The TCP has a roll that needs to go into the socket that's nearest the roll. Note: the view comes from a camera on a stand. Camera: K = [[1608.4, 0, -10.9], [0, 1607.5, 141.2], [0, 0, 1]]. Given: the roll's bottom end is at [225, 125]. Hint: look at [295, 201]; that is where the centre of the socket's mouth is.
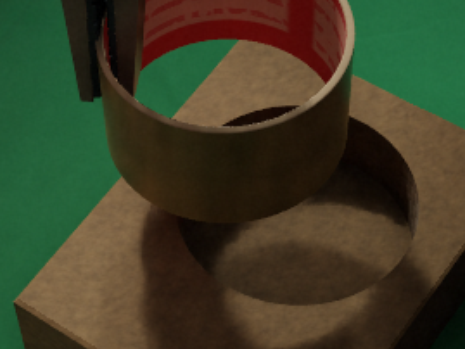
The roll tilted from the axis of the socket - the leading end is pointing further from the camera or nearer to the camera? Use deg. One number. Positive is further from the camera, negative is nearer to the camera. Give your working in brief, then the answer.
Leading end at [225, 125]
30 mm back along its center line: [224, 68]
If it were straight, that would be at [223, 70]
The difference has a component of 1.5 px further from the camera
At about 2.42 px/mm, that's 1.5 / 2.42 = 0.6 mm
Its tail end leans asin(0.6 / 30) = 1° that way, so its leading end points nearer to the camera
Final answer: -1
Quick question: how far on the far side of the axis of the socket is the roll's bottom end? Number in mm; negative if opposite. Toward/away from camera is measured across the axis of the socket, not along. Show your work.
Leading end at [225, 125], socket at [295, 201]
Gap along the axis ≈ 31.5 mm
Pushed straight in, it lands at [227, 177]
Its miss has a component of 23.1 px further from the camera
Scale that way ≈ 2.35 px/mm
Offset = 23.1 / 2.35 = 9.8 mm
Final answer: 9.8
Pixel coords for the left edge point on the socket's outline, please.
[174, 200]
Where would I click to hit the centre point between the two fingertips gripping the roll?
[110, 75]
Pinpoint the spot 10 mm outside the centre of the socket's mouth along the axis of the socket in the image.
[296, 185]
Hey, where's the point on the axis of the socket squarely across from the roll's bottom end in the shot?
[297, 148]
